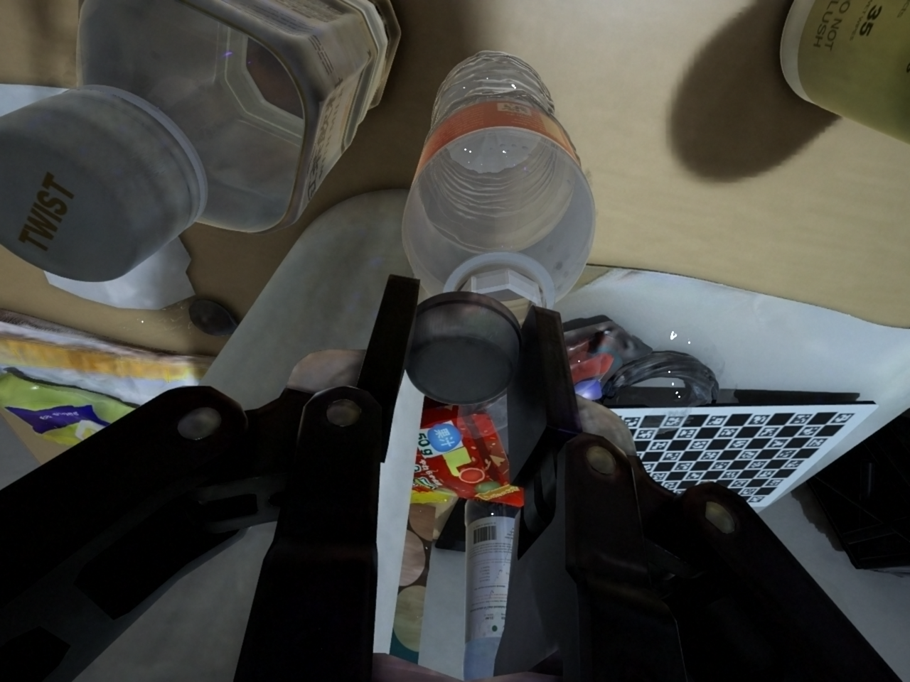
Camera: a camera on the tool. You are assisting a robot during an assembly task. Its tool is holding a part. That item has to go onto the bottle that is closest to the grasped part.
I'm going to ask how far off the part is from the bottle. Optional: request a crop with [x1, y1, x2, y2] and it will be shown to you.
[300, 220, 600, 520]
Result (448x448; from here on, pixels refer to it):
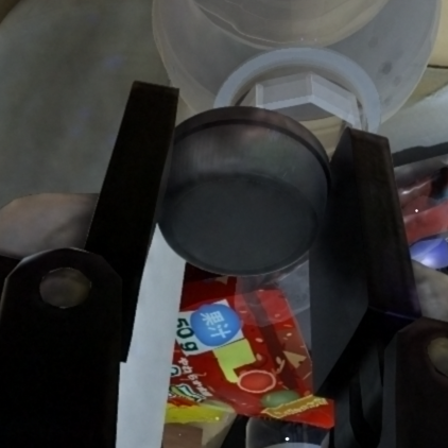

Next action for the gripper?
Tilt the part's tail end 3° towards the camera, pivoting on its leading end. Move the part 9 mm right. Then guide it straight on.
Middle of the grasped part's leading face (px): (242, 176)
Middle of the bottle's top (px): (297, 153)
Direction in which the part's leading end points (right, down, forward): [0.07, -0.70, 0.71]
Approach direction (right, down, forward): [0.05, -0.66, 0.75]
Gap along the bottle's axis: 6 mm
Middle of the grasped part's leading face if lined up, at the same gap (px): (298, 178)
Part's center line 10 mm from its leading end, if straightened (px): (240, 218)
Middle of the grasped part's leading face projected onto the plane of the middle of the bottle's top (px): (243, 152)
